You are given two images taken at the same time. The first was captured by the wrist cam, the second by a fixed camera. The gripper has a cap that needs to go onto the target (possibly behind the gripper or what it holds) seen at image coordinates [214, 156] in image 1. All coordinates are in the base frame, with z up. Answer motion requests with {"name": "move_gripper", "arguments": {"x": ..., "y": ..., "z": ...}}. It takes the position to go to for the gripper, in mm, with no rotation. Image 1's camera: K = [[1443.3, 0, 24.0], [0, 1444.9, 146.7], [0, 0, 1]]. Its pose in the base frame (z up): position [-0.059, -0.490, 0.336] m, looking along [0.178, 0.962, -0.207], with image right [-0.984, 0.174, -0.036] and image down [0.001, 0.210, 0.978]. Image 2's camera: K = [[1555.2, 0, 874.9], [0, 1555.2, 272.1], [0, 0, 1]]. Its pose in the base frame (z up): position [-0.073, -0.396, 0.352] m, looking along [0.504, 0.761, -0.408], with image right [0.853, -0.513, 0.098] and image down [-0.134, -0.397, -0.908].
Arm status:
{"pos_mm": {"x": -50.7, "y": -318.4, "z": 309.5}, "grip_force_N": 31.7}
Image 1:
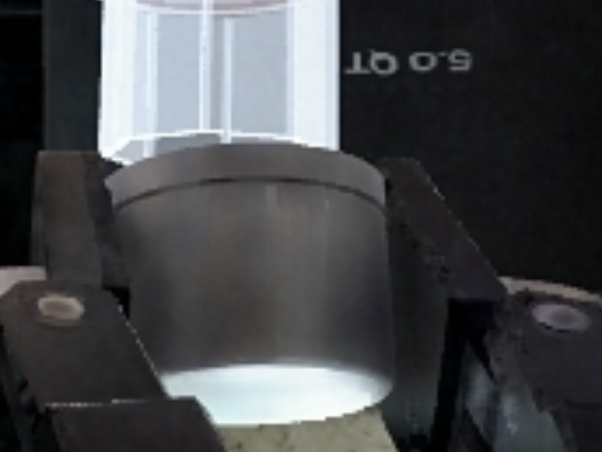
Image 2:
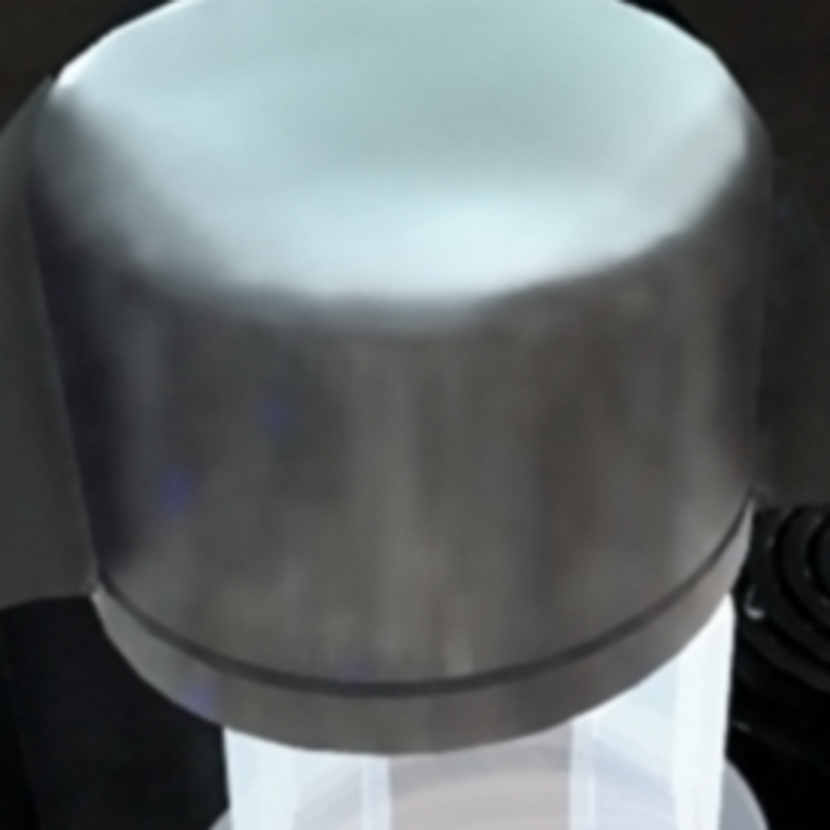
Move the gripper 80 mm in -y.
{"name": "move_gripper", "arguments": {"x": -50.7, "y": -398.4, "z": 309.5}}
